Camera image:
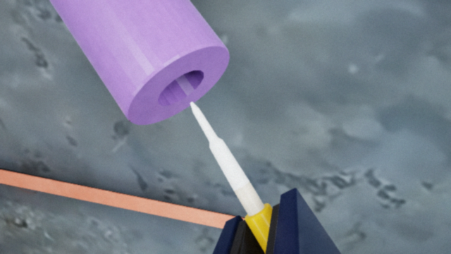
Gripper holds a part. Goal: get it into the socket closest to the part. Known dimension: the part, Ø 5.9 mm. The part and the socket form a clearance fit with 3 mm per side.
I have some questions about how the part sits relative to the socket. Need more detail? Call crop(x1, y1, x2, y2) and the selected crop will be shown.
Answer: crop(70, 10, 260, 200)
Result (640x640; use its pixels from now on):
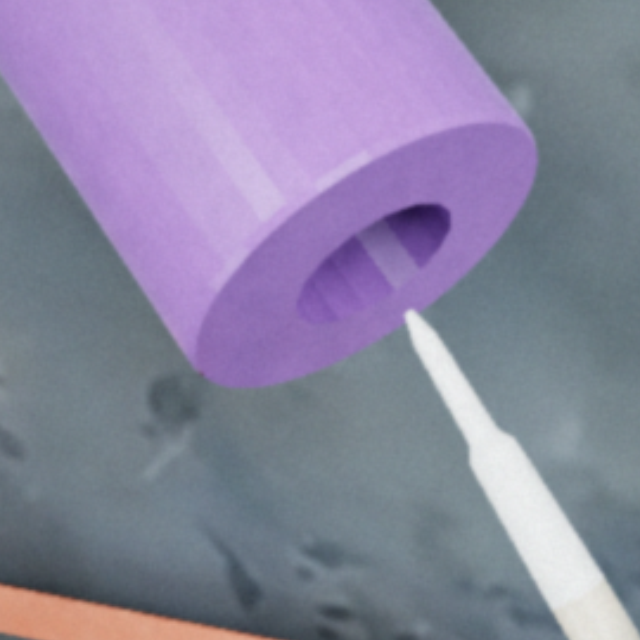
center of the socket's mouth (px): (375, 265)
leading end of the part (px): (408, 311)
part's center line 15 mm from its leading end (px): (534, 522)
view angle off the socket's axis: 68°
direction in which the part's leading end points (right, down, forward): [-0.52, -0.86, 0.03]
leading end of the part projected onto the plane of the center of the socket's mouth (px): (364, 250)
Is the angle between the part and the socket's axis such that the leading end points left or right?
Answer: right
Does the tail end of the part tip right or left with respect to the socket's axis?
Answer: left
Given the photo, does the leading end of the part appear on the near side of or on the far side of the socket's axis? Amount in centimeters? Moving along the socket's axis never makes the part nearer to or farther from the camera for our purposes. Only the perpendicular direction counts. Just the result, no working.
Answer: 0.3 cm to the near side
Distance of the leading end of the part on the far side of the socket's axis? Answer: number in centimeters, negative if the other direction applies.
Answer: -0.3
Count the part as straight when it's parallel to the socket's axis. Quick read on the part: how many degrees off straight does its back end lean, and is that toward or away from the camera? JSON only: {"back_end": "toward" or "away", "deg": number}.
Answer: {"back_end": "away", "deg": 11}
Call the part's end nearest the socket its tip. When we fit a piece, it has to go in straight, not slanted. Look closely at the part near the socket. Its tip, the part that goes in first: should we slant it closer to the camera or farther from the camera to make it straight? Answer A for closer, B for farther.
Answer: B
